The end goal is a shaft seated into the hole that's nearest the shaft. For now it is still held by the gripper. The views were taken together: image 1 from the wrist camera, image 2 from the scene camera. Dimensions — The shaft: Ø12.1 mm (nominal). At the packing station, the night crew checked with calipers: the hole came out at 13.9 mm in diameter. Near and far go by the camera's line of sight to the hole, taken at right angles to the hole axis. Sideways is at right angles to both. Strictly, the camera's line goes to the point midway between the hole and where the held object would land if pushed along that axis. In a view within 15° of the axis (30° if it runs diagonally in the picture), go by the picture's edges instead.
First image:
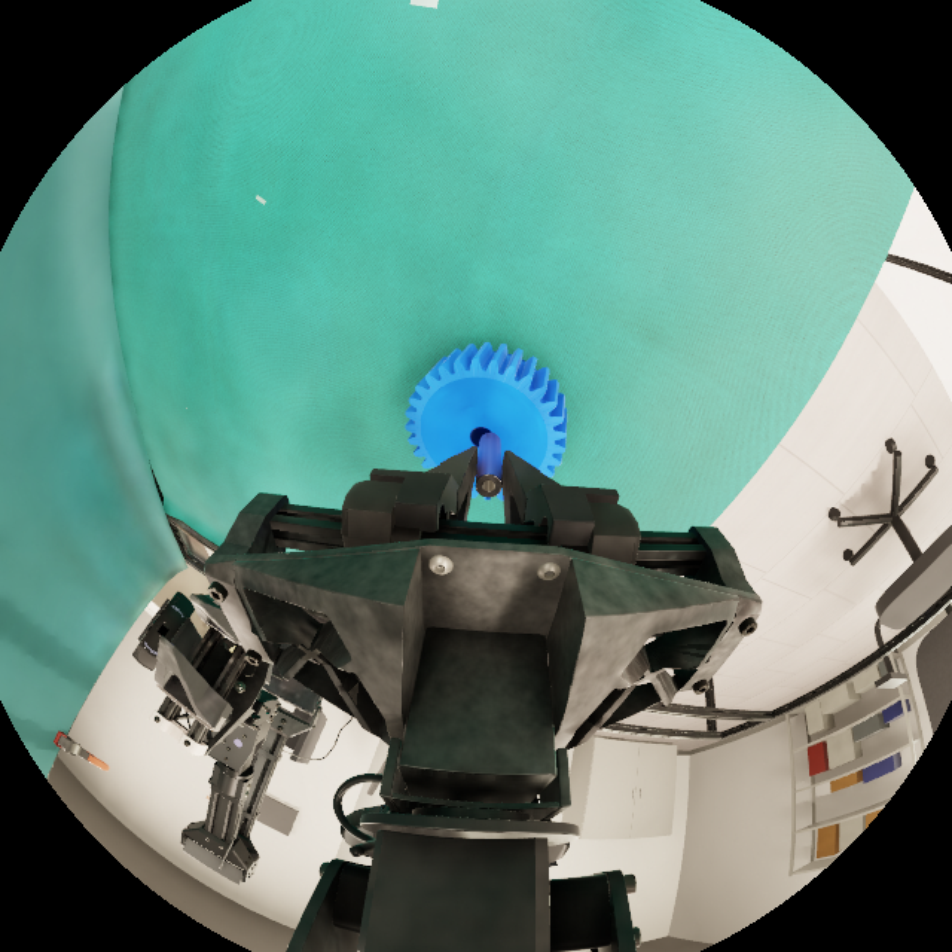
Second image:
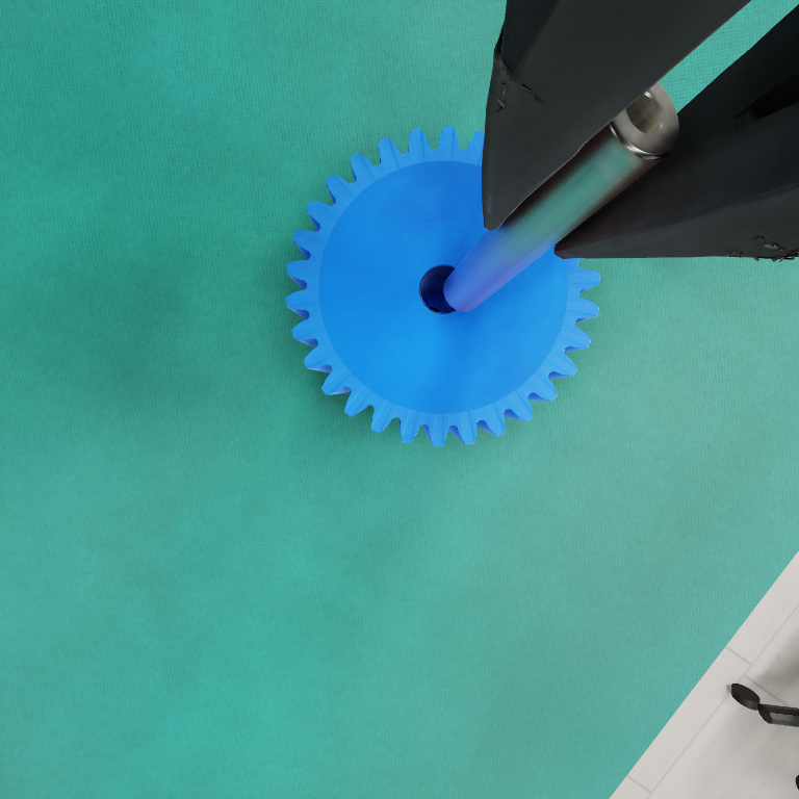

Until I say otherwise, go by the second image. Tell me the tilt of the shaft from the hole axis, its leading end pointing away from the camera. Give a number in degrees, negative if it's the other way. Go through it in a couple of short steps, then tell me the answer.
Leading end at (462, 292)
50 mm back along its center line: (620, 136)
If it were straight, that would be at (541, 174)
The difference has a component of 86.3 px away from the camera
At about 7.67 px/mm, that's 86.3 / 7.67 = 11.3 mm
Its back end leans asin(11.3 / 50) = 13° that way, so its leading end points toward the camera
So: -13
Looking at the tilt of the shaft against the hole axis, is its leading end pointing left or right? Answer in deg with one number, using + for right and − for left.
-8
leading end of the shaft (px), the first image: (490, 442)
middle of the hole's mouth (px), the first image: (482, 438)
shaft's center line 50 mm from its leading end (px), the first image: (488, 482)
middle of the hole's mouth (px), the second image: (443, 289)
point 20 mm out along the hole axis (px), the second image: (455, 262)
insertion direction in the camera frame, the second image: [0.00, -0.04, 1.00]
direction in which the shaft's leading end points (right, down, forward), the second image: [-0.24, 0.09, 0.97]
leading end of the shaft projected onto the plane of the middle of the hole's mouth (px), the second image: (459, 295)
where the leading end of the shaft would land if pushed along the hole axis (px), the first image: (491, 439)
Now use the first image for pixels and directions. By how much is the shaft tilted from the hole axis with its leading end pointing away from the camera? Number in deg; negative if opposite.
14
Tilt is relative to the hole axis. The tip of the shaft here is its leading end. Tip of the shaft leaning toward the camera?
No
